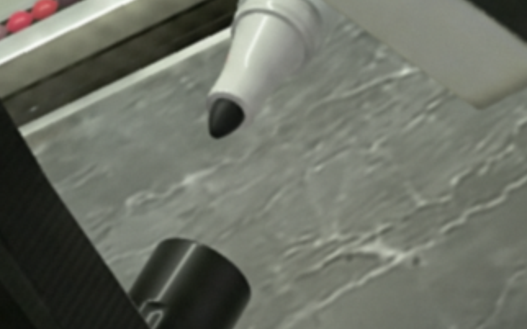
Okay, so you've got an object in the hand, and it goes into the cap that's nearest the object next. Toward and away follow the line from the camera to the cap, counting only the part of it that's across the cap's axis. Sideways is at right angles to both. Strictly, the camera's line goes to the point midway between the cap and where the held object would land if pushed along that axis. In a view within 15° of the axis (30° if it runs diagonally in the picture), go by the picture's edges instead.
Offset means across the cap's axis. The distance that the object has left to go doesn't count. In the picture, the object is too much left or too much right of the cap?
Too much left

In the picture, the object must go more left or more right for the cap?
More right

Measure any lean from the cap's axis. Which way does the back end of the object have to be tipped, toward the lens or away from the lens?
Toward the lens

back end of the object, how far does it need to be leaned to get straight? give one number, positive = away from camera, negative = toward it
-6°

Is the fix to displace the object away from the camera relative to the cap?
Yes

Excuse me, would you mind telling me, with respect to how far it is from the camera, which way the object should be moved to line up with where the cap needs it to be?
Farther from the camera

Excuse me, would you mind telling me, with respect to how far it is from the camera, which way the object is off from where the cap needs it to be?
Too near the camera
